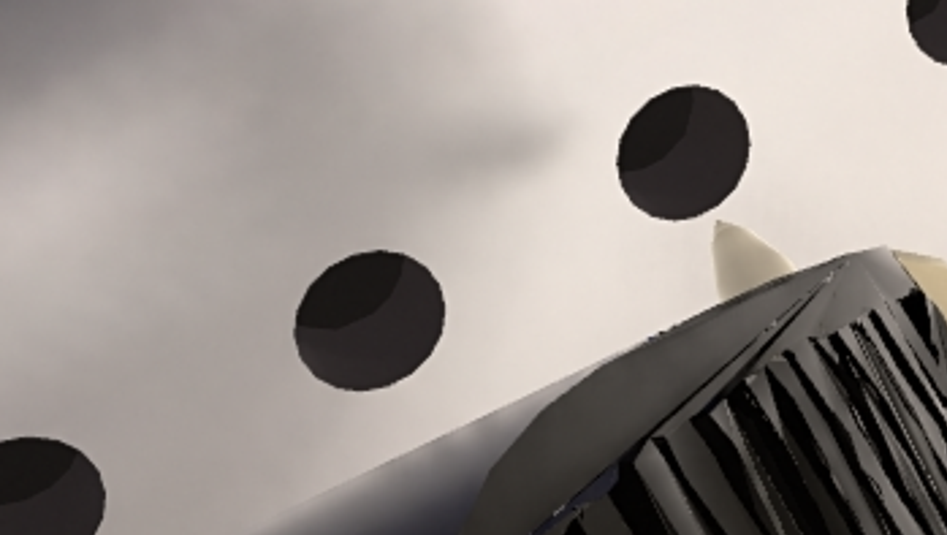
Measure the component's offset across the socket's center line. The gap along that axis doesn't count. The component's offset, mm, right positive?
-4 mm
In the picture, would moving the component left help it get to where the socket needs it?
No
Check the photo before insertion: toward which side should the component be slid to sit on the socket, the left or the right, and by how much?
The right, 4 mm
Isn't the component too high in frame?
Yes
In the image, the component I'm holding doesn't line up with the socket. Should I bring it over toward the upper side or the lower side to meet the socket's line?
lower
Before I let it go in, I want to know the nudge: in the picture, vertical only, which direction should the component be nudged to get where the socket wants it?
Down
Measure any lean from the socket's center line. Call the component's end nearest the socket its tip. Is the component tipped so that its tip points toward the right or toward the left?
Its tip points toward the right.
